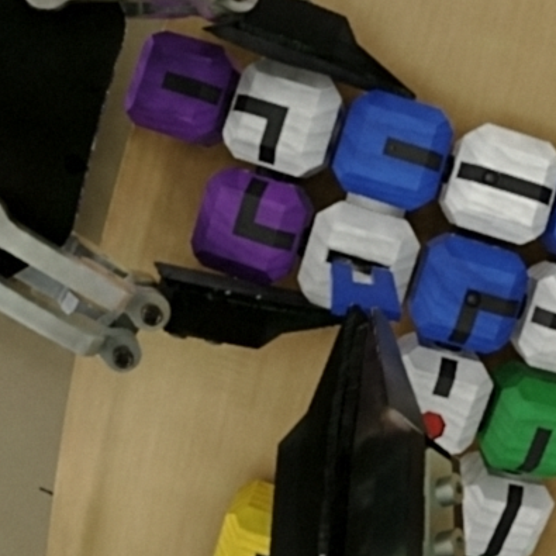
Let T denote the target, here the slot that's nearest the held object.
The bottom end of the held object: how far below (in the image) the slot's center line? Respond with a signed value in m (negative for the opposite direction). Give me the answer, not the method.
0.000
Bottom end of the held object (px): x=360, y=266
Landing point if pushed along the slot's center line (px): x=360, y=265
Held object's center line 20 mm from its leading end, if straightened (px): x=357, y=276
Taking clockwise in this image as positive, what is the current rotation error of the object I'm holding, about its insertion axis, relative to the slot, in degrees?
-6°
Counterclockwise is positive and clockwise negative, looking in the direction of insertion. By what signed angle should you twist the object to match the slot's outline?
-6°
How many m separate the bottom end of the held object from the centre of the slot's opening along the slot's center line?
Unclear from nearly end-on: roughly 0.000 to 0.006 m. A look from the side would settle it.
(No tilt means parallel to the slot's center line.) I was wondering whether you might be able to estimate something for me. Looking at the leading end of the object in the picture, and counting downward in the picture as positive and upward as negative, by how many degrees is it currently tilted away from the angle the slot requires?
-22°
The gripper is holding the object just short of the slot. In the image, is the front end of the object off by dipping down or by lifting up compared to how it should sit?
up
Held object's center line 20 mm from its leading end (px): x=366, y=308
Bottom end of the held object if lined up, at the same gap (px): x=357, y=265
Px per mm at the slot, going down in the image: 3.8
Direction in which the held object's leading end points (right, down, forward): [-0.06, -0.31, 0.95]
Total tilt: 23°
